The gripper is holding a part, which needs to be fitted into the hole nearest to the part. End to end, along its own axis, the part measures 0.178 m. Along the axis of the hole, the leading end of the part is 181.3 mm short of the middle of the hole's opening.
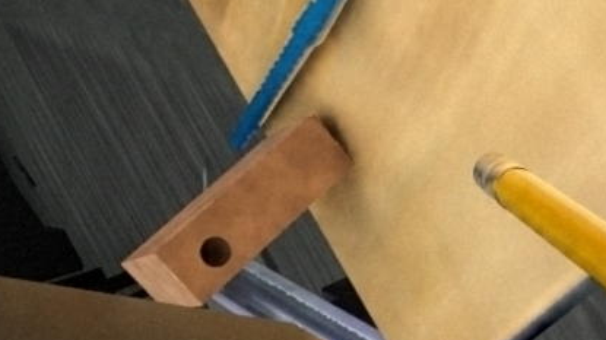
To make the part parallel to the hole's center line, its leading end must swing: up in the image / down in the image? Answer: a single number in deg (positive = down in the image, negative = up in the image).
14

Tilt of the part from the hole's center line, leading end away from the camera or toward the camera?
Away

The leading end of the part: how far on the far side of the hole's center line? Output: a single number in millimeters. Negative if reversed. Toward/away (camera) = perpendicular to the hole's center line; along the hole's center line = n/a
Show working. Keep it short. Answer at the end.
Leading end at [493, 172], hole at [215, 252]
Gap along the axis ≈ 181.3 mm
Pushed straight in, it lands at [224, 246]
Its miss has a component of 9.8 px away from the camera
Scale that way ≈ 3.28 px/mm
Offset = 9.8 / 3.28 = 3.0 mm
Answer: 3.0
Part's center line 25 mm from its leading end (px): [532, 200]
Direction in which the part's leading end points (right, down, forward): [-0.33, -0.19, 0.93]
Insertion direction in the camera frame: [-0.52, 0.12, 0.85]
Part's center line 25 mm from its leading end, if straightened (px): [561, 153]
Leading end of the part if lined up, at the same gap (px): [481, 181]
